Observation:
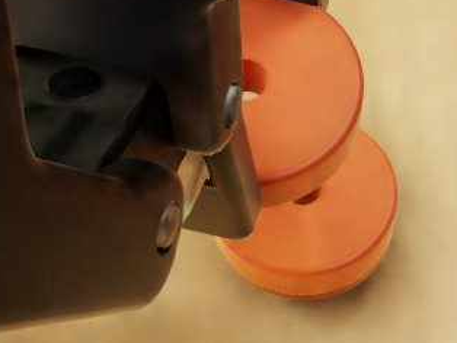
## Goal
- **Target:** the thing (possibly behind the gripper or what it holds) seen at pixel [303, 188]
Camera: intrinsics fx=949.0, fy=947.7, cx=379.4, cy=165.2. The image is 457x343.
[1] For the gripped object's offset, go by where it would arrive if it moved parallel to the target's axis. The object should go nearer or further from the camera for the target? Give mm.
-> Further, 2.3 mm.
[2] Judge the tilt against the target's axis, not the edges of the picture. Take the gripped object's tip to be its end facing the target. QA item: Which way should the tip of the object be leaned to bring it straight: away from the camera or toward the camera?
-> The tip should be leaned 6° toward the camera.
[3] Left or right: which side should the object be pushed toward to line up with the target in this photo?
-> right
